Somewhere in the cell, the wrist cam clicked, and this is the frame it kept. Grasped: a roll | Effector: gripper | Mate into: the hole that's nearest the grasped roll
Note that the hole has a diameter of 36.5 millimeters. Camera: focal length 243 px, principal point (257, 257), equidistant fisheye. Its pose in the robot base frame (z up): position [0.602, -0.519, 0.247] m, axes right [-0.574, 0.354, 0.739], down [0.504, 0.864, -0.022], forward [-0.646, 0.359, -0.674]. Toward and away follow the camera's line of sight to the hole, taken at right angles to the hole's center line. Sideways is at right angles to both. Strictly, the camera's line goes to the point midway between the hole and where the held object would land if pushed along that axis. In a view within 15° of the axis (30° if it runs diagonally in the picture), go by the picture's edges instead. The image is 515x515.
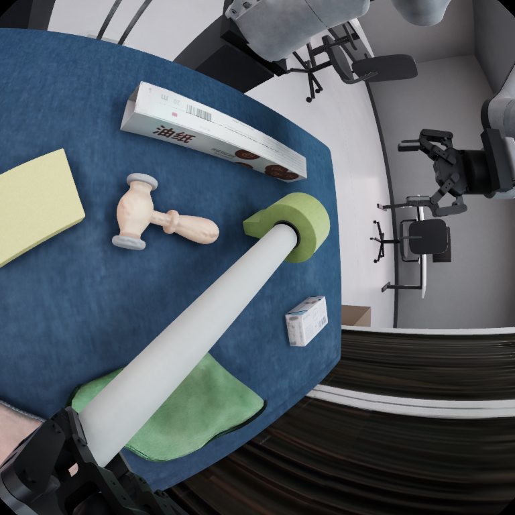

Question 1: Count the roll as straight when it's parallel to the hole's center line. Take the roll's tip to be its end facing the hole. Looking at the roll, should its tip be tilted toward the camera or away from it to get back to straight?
toward

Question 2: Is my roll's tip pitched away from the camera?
Yes.

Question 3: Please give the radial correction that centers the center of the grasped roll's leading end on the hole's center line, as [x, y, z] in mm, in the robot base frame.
[0.0, -0.4, 0.8]

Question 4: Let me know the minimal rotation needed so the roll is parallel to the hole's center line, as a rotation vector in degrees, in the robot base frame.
[0, 6, 0]
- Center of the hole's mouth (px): (286, 235)
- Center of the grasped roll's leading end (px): (283, 237)
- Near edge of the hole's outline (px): (294, 227)
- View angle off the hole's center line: 41.2 degrees
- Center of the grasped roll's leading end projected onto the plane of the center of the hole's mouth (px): (285, 235)
